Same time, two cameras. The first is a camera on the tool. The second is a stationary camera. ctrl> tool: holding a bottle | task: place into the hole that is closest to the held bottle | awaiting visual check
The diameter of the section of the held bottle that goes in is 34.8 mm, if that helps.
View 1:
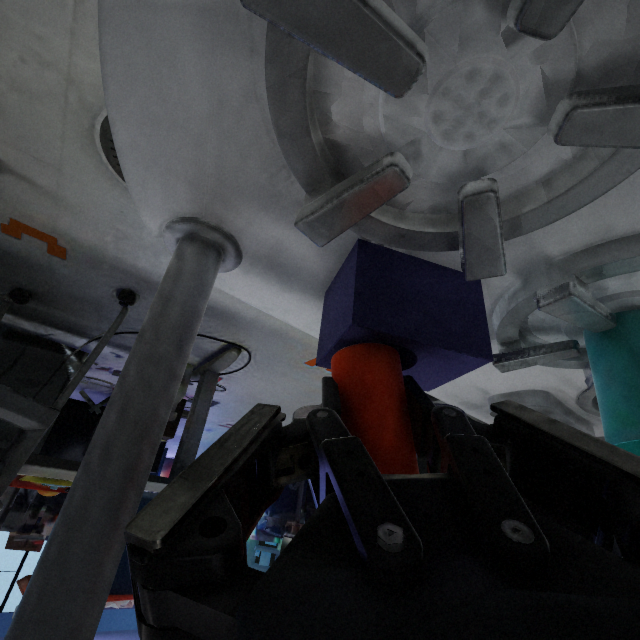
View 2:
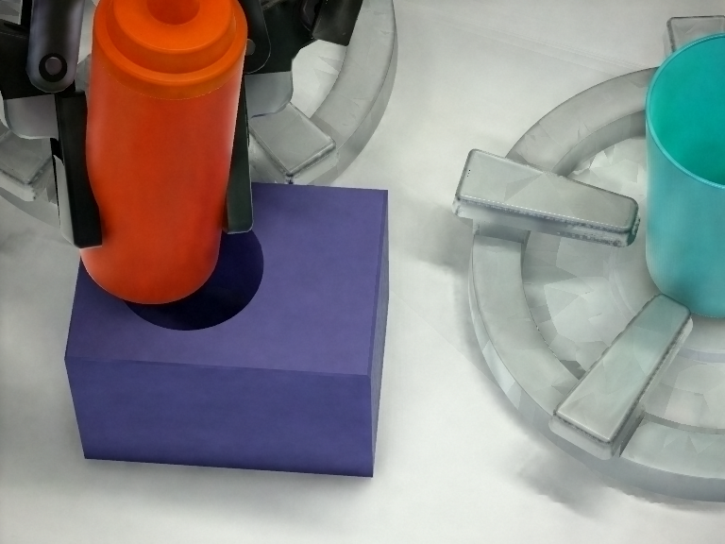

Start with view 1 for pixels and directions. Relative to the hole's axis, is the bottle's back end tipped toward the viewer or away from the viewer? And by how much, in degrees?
toward, 1°
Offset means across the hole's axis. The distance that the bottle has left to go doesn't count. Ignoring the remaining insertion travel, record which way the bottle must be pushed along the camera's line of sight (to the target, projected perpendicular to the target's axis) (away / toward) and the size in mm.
Away, 6.4 mm
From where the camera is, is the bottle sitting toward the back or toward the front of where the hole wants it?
front
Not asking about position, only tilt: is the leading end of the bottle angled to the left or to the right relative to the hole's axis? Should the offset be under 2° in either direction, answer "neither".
left
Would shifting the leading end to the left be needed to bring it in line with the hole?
no
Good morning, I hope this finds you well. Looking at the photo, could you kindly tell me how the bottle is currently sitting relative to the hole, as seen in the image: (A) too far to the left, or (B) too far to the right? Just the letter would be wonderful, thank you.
A
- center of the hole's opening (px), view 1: (380, 359)
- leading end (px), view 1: (364, 357)
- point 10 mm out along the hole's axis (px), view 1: (380, 377)
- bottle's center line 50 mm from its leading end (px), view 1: (376, 462)
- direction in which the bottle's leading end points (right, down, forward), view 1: [-0.03, -0.85, 0.53]
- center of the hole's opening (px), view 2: (188, 265)
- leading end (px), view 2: (148, 249)
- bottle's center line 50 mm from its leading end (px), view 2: (160, 125)
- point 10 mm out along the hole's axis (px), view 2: (186, 244)
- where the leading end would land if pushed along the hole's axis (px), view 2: (149, 254)
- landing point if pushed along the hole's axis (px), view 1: (364, 353)
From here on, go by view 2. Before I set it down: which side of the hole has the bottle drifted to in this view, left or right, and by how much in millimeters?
Left, 9.3 millimeters
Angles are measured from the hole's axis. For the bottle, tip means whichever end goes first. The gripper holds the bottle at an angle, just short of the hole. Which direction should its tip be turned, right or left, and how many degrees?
Right, 8 degrees
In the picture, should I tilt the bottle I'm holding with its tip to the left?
No
